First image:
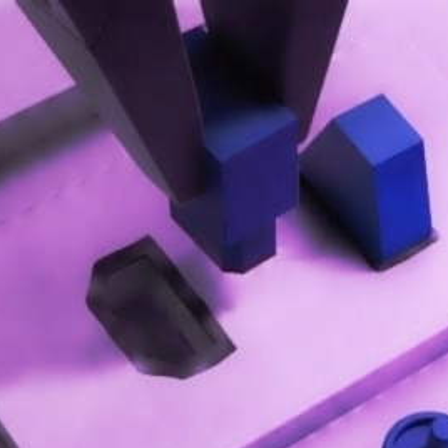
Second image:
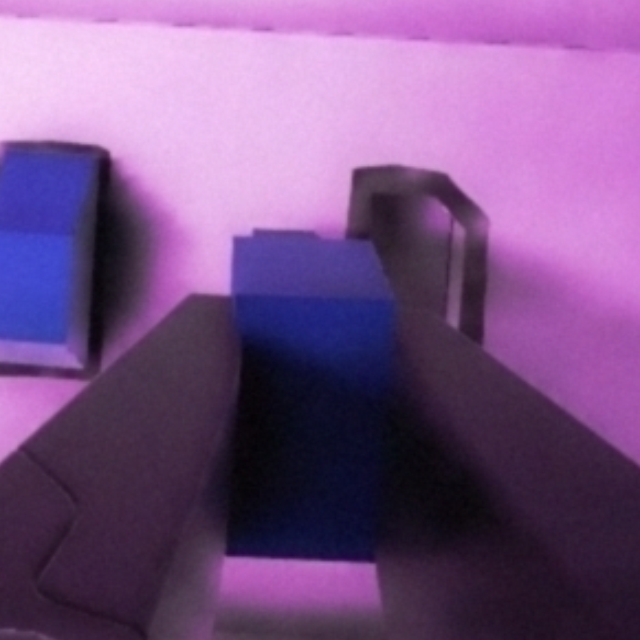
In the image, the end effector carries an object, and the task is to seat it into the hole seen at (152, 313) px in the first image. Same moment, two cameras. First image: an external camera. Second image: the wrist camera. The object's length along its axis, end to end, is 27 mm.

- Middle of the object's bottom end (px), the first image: [219, 230]
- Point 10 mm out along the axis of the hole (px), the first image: [153, 273]
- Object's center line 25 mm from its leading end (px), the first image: [210, 101]
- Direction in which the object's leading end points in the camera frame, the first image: [0.05, 0.56, 0.83]
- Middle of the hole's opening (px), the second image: [413, 285]
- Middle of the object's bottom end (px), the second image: [290, 315]
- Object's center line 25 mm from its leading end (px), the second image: [307, 422]
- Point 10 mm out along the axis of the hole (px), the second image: [427, 305]
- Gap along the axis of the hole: 7.9 mm
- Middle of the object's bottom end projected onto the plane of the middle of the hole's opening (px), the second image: [287, 299]
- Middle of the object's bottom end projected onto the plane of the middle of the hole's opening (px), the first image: [216, 262]

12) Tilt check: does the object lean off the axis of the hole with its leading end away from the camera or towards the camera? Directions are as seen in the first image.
Towards

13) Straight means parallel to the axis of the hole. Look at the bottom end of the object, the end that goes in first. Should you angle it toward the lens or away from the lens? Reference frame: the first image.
away

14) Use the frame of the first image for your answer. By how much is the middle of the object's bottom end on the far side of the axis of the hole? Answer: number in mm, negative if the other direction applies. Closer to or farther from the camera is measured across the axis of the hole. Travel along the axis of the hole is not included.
+9.0

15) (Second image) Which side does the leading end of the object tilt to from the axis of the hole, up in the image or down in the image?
Up

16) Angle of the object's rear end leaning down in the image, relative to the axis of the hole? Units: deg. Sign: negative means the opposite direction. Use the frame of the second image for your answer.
+7
